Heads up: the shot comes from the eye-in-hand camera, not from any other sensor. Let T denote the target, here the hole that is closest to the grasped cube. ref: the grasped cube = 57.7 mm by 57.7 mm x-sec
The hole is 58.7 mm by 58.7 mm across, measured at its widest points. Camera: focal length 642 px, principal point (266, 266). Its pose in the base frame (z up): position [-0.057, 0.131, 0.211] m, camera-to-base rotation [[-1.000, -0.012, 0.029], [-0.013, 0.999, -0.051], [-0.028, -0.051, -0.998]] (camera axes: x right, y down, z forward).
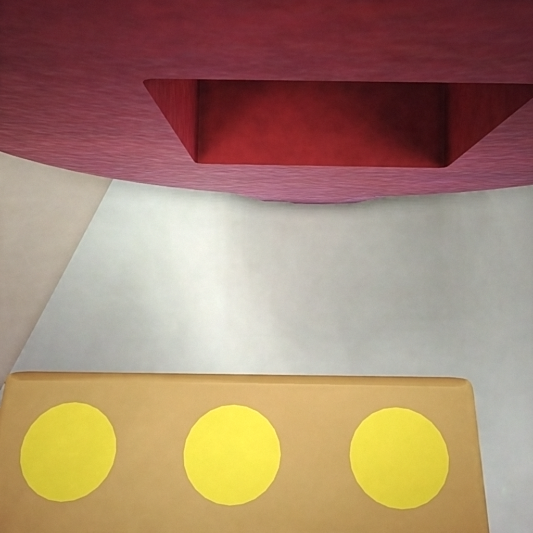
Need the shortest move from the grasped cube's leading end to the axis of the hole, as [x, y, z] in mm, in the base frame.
[-12.9, 0.1, -15.2]

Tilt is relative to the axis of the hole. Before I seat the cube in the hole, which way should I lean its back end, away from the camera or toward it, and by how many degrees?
Away from the camera, by 21.0 degrees.

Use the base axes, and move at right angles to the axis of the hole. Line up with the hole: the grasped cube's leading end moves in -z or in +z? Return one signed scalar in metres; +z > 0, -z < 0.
-0.0152

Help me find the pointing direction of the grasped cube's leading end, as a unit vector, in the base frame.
[0.00, -0.93, -0.36]

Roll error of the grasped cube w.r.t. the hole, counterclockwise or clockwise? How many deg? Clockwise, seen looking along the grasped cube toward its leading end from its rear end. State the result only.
0.8° counterclockwise

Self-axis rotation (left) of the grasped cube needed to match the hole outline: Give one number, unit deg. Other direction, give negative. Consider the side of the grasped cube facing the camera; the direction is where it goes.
-0.8

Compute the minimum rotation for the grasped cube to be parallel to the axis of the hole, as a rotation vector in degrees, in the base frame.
[-21, 0, -1]

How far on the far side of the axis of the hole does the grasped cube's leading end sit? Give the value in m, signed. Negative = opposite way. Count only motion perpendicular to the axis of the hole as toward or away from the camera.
-0.0153

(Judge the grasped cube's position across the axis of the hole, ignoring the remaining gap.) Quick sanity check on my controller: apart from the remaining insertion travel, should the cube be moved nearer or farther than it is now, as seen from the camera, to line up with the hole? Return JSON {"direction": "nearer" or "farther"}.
{"direction": "farther"}

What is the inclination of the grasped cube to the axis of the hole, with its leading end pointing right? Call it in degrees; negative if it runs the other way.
-0.7

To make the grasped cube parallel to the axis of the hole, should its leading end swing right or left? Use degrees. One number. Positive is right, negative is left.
0.7

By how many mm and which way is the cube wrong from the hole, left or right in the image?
12.8 mm left

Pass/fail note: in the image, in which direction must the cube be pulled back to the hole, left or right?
Right

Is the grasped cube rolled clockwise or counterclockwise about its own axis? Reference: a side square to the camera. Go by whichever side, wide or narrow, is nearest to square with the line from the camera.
counterclockwise

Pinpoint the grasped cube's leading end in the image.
(249, 415)

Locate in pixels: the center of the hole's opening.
(328, 133)

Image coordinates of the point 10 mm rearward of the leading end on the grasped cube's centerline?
(247, 480)

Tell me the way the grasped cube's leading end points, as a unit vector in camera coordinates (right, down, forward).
[0.02, -0.91, 0.40]

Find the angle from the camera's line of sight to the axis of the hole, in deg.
75.4

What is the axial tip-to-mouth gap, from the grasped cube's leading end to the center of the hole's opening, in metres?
0.0505

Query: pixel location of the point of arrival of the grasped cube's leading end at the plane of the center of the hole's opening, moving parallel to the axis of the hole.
(256, 109)

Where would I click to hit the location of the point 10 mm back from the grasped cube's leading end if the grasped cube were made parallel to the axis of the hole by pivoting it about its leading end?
(247, 478)
